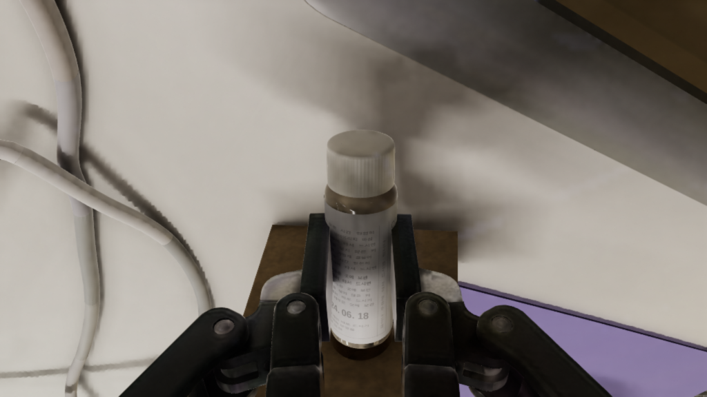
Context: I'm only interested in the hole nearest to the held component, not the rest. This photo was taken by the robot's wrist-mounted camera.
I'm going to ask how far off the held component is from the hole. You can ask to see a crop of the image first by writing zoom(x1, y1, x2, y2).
zoom(170, 107, 460, 397)
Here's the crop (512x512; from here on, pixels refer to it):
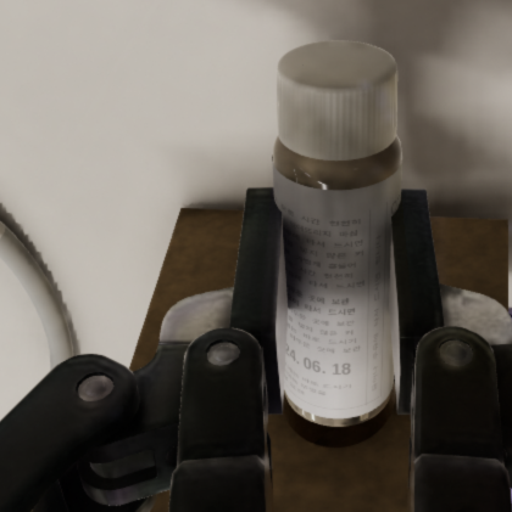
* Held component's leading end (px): (337, 389)
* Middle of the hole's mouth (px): (338, 393)
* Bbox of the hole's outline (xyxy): [281, 344, 395, 447]
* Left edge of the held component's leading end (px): (284, 394)
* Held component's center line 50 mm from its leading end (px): (337, 196)
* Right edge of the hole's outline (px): (394, 383)
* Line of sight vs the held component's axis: 45°
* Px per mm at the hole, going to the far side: 4.0
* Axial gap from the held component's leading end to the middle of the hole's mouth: 0.0050 m
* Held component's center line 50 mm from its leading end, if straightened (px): (311, 245)
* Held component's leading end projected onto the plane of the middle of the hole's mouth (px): (340, 401)
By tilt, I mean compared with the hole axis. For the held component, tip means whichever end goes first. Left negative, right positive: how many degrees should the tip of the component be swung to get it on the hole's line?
7°
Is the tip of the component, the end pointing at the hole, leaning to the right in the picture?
No
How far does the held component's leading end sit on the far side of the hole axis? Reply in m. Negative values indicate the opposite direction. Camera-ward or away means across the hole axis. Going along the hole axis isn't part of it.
-0.0019
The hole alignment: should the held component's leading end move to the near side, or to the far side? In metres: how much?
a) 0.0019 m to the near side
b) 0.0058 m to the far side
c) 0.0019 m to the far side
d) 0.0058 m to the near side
c
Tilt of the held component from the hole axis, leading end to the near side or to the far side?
Near side
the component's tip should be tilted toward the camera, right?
no
